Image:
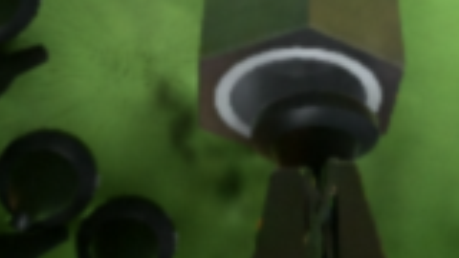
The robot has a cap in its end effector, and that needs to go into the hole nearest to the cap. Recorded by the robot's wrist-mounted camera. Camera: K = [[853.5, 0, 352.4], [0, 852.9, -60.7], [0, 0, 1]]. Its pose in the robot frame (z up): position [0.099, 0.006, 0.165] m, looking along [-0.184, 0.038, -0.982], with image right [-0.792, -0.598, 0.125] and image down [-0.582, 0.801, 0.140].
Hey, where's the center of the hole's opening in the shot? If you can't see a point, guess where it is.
[298, 100]

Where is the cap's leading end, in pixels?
[314, 119]

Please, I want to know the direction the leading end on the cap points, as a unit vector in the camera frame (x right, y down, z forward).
[-0.05, -0.76, 0.65]

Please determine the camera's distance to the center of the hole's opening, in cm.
11.0 cm

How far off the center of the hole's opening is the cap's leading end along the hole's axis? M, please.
0.0028 m

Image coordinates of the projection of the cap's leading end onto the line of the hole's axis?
[298, 119]

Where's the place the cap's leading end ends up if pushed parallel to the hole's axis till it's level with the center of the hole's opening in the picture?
[314, 100]

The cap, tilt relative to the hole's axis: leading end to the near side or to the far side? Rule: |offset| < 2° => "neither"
near side

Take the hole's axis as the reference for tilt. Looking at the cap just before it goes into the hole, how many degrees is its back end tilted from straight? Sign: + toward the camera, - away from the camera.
-5°

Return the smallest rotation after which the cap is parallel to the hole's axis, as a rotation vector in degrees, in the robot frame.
[4, 4, -1]

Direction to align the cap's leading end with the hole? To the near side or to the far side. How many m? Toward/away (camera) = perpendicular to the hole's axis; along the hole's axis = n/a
near side, 0.0002 m

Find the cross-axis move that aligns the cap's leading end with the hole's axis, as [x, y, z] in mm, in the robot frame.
[1.7, 1.1, 0.0]

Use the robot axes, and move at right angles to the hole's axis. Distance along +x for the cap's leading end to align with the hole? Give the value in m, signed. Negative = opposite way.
0.0017
